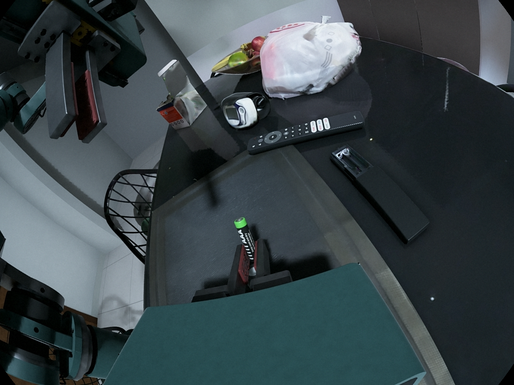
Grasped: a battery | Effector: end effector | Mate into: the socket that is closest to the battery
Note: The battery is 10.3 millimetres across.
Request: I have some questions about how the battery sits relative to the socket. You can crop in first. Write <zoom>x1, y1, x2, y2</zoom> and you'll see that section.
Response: <zoom>210, 220, 310, 320</zoom>
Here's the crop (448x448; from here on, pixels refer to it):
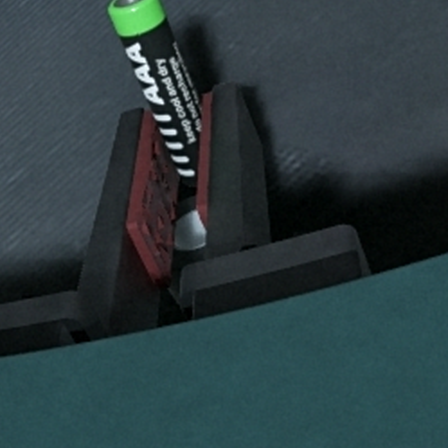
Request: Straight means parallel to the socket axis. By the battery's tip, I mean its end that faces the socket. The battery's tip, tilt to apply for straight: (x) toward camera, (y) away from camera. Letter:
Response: y
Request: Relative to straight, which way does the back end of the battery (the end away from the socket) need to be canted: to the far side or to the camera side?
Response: Camera side
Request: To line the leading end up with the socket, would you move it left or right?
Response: left
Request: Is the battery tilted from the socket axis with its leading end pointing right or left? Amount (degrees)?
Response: 5° left
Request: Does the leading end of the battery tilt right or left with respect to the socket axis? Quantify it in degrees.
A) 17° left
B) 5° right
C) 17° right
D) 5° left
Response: D
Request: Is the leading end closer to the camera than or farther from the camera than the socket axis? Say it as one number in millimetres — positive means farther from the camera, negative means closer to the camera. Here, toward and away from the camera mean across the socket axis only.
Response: -3.4
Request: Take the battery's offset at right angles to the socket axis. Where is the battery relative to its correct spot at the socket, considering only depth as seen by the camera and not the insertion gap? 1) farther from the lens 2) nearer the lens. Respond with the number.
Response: 2
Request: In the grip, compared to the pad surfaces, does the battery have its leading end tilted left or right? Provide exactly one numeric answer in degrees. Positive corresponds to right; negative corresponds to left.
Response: 0
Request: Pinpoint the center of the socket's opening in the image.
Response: (196, 228)
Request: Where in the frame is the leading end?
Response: (204, 173)
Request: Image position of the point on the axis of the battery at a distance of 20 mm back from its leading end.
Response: (171, 96)
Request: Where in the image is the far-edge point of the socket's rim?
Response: (188, 214)
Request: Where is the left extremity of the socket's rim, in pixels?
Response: (172, 241)
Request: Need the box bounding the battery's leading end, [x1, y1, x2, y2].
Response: [181, 159, 227, 188]
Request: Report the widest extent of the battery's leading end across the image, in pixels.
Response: 48
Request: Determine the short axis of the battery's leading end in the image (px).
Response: 24
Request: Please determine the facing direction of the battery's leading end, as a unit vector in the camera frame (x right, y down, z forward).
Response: [0.33, 0.91, 0.24]
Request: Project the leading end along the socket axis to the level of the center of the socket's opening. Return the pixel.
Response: (230, 220)
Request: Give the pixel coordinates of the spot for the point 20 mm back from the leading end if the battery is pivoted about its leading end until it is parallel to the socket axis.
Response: (165, 102)
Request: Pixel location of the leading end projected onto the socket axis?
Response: (169, 182)
